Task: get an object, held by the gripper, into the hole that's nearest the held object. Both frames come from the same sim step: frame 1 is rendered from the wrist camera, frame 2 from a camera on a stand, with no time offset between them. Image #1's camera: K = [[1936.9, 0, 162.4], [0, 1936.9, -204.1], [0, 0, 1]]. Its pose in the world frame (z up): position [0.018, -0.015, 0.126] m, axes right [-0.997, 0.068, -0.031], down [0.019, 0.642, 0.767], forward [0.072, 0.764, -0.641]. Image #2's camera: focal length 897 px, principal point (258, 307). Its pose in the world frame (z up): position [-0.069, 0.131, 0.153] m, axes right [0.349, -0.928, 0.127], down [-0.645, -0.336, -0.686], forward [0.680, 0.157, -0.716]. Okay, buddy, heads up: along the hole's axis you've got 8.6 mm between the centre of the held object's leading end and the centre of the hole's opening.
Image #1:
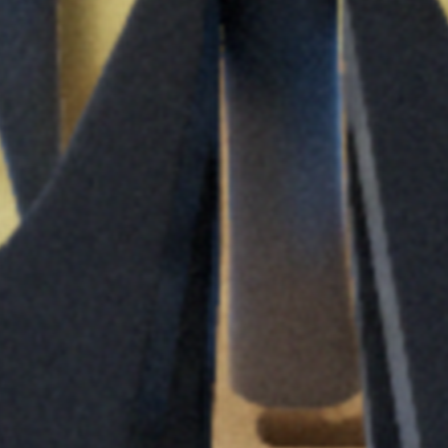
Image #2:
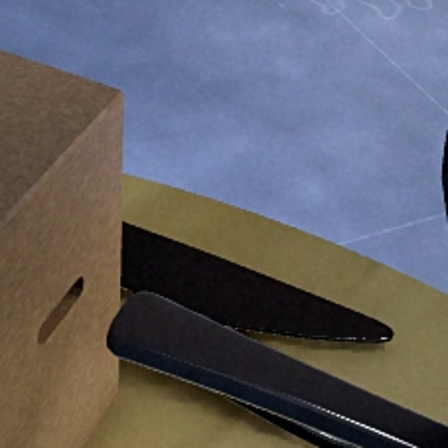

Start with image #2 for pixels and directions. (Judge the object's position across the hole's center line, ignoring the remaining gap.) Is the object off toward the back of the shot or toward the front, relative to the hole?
Toward the back

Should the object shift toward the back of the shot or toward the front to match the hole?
Toward the front

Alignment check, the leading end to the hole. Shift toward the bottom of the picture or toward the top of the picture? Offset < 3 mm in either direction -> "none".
none

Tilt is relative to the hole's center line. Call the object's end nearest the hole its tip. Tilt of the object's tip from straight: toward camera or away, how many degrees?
Toward, 3.1°

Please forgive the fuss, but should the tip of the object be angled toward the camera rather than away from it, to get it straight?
No

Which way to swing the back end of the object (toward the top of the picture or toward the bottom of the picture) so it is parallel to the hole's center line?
Up
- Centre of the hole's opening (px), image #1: (326, 426)
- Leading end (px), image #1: (297, 391)
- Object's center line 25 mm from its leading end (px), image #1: (292, 262)
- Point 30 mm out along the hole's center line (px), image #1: (325, 298)
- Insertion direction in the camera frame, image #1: [0.07, 0.64, 0.76]
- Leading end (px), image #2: (118, 317)
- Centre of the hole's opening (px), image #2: (61, 310)
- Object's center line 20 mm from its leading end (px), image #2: (233, 365)
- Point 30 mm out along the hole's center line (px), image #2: (236, 375)
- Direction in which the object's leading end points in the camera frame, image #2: [-0.92, -0.38, 0.11]
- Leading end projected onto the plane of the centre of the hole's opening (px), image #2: (70, 299)
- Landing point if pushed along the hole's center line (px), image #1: (298, 424)
